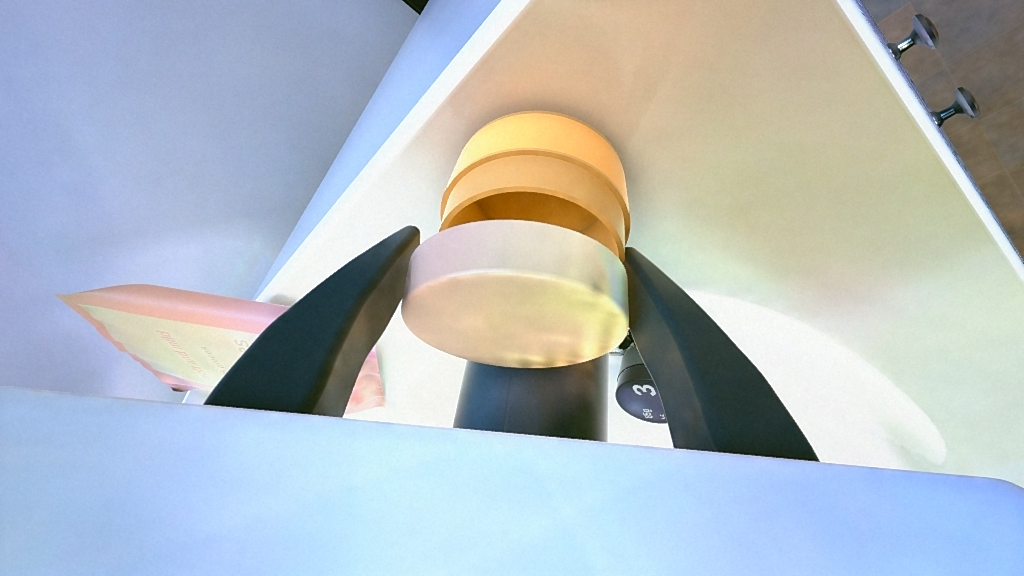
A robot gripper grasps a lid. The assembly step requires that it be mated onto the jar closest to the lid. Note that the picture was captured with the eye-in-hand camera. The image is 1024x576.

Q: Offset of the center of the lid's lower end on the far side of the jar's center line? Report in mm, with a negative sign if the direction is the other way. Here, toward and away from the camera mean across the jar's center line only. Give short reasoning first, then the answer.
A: Leading end at (517, 282), jar at (529, 259)
Gap along the axis ≈ 11.7 mm
Pushed straight on, it lands at (521, 256)
Its miss has a component of 1.0 px towards the camera
Scale that way ≈ 1.91 px/mm
Offset = 1.0 / 1.91 = 0.5 mm
Answer: -0.5
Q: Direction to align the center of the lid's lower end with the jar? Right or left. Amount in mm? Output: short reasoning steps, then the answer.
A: Leading end at (517, 282), jar at (529, 259)
Gap along the axis ≈ 11.7 mm
Pushed straight on, it lands at (521, 256)
Its miss has a component of 8.3 px left
Scale that way ≈ 2.86 px/mm
Offset = 8.3 / 2.86 = 2.9 mm
Answer: right, 2.9 mm
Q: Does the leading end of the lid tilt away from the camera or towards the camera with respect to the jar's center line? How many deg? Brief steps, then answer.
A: If it were straight, the lid would be seen about 51° from end-on
It's seen about 61° from end-on
Its tail end leans 61 - 51 = 10° away from the camera, so its leading end points towards the camera
Answer: towards, 10 degrees
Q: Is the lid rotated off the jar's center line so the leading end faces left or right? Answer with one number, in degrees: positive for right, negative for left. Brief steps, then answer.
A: Leading end at (517, 282)
10 mm back along its center line: (515, 309)
If it were straight, that would be at (513, 306)
The difference has a component of 2.0 px right
At about 3.08 px/mm, that's 2.0 / 3.08 = 0.6 mm
Its tail end leans asin(0.6 / 10) = 3° that way, so its leading end points left
Answer: -3
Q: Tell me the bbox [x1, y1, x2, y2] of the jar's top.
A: [436, 186, 624, 314]
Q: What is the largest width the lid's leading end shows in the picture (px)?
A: 218 px
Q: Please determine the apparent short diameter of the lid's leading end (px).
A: 107 px
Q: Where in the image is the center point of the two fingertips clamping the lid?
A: (517, 265)
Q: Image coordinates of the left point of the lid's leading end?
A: (409, 273)
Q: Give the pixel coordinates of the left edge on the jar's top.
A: (436, 245)
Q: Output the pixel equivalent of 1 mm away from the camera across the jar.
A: 1.9
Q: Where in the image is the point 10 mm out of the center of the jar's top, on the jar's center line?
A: (526, 281)
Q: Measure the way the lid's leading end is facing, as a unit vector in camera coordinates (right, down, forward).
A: [0.07, -0.88, 0.47]
